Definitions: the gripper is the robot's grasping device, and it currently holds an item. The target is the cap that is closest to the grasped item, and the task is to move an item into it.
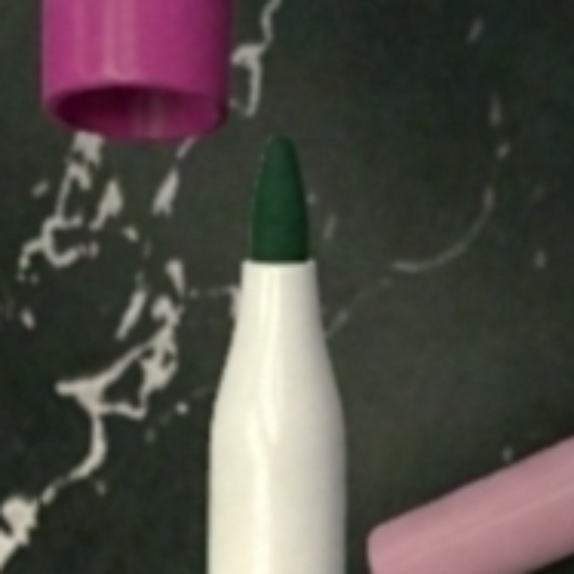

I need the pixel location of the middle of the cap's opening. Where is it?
[136, 113]
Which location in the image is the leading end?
[280, 134]
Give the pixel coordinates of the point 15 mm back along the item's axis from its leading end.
[278, 406]
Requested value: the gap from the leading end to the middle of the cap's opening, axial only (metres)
0.0021
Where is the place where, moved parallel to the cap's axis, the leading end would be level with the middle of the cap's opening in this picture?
[281, 95]
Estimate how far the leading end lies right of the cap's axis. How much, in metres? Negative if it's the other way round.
0.0082
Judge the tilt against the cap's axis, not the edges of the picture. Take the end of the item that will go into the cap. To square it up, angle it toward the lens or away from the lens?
Away from the lens
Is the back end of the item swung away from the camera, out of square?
Yes
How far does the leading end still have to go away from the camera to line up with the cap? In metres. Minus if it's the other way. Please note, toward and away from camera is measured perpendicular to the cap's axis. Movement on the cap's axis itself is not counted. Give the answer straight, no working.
0.0041
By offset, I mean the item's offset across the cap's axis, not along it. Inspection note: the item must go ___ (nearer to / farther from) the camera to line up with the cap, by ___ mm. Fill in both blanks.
Farther from, 4.1 mm
